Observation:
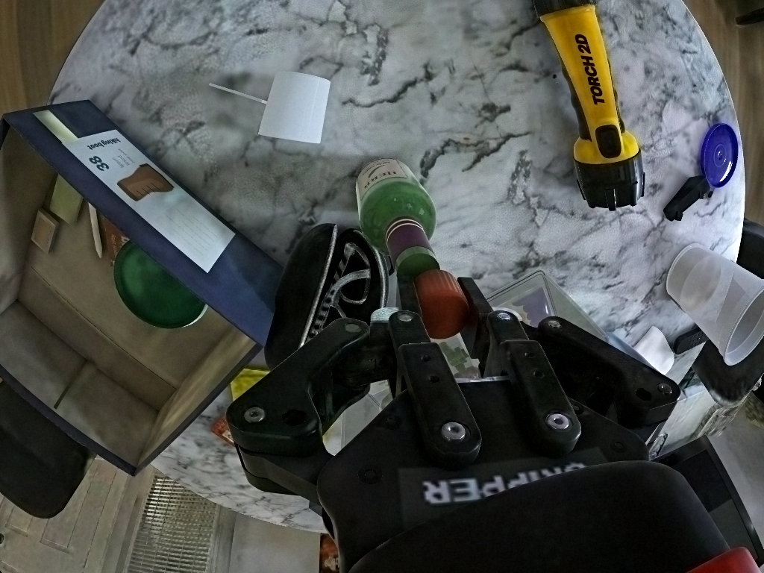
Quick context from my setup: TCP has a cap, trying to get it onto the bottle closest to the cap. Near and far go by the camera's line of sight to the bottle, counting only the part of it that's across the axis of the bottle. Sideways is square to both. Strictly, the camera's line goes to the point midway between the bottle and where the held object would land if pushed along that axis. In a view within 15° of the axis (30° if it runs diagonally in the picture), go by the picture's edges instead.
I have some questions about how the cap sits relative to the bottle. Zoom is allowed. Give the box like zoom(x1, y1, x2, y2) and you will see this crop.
zoom(350, 210, 480, 340)
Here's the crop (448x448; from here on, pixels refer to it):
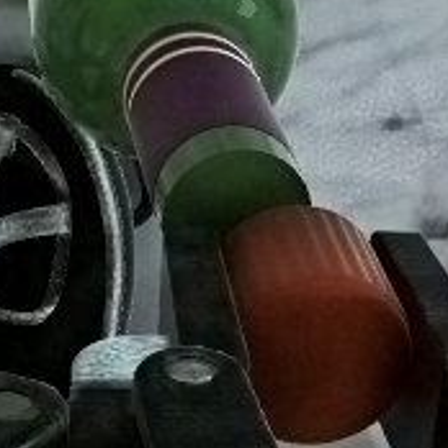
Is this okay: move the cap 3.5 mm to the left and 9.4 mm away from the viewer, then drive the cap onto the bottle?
Not yet. That move goes the wrong way. Swing the cap's rear end 5° away from the viewer, pivoting on its leading end. Move the cap 3.5 mm to the left and 9.4 mm toward the viewer. Then push it straight on.
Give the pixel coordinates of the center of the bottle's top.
(237, 218)
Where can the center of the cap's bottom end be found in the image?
(291, 285)
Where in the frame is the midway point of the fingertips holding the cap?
(285, 298)
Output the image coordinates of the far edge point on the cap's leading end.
(317, 356)
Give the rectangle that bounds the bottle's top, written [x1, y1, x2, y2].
[161, 149, 311, 284]
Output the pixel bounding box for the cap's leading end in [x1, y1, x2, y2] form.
[202, 204, 378, 362]
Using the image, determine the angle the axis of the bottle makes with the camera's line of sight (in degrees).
30
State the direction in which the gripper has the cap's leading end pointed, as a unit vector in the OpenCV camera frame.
[-0.03, -0.43, 0.90]
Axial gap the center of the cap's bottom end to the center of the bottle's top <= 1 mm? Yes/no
No
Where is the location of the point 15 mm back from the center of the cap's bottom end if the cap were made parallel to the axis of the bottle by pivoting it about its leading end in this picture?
(316, 347)
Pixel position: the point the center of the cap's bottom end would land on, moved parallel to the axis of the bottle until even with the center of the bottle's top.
(283, 264)
